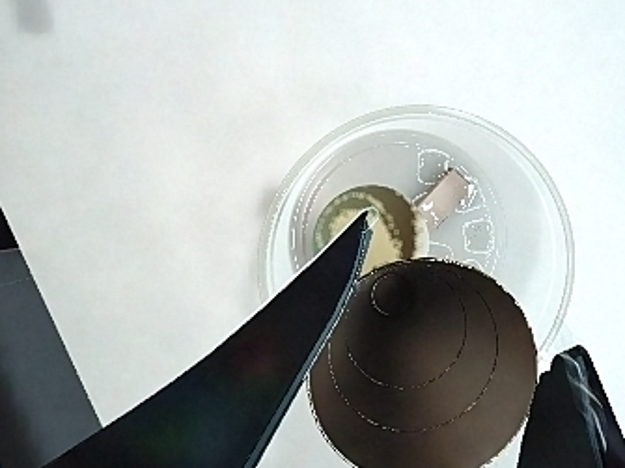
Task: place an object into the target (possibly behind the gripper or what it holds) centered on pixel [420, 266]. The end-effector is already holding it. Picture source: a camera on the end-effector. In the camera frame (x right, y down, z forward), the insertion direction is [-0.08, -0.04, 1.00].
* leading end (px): (370, 243)
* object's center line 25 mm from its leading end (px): (376, 255)
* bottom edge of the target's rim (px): (420, 416)
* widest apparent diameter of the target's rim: 306 px
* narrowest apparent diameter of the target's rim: 297 px
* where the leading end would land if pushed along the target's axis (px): (369, 239)
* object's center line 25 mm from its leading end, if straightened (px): (376, 255)
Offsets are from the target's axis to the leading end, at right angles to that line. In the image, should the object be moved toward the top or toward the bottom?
Bottom
